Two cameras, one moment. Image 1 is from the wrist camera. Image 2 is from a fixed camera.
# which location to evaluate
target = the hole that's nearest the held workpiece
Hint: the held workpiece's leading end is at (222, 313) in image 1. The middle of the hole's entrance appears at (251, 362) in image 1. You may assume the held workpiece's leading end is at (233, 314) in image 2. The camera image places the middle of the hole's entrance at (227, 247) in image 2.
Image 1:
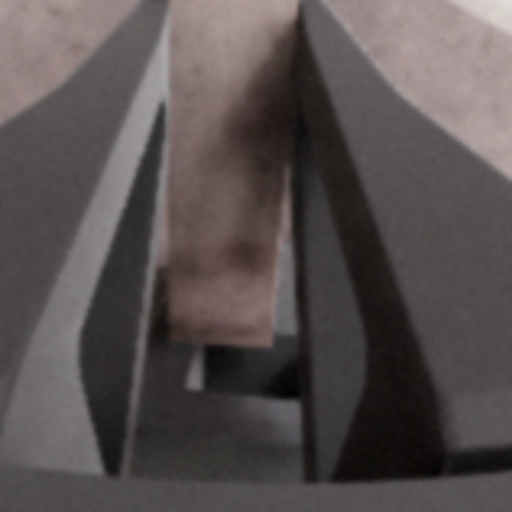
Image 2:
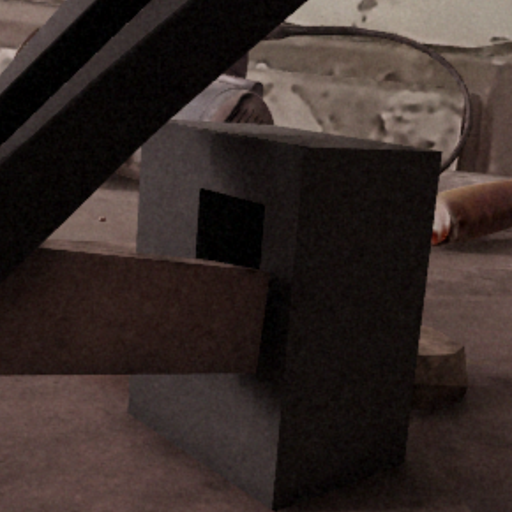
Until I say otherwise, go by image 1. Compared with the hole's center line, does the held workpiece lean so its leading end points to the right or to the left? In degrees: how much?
0 degrees

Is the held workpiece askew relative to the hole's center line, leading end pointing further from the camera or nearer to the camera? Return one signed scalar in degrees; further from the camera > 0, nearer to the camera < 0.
9

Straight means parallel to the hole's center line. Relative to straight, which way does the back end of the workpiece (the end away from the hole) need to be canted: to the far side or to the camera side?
Far side

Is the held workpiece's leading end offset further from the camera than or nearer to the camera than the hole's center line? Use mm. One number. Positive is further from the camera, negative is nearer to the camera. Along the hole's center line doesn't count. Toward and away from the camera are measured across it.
10.0

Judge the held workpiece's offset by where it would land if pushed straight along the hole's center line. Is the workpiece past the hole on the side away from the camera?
Yes

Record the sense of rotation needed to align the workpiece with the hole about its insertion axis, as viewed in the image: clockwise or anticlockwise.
clockwise
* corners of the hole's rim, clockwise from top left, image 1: (204, 325), (312, 336), (304, 401), (184, 388)
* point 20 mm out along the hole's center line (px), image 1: (258, 257)
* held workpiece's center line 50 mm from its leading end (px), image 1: (232, 49)
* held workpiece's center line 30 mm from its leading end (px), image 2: (51, 304)
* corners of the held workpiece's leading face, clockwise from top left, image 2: (210, 260), (273, 272), (258, 374), (197, 353)
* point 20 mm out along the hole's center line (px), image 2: (114, 255)
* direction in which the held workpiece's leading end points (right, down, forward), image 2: [0.71, 0.10, 0.70]
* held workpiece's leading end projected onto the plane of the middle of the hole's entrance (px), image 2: (245, 313)
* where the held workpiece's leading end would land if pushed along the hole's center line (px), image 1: (222, 323)

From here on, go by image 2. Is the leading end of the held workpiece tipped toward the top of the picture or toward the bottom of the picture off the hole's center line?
down

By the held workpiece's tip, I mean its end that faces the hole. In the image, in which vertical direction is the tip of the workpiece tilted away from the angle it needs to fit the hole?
Down
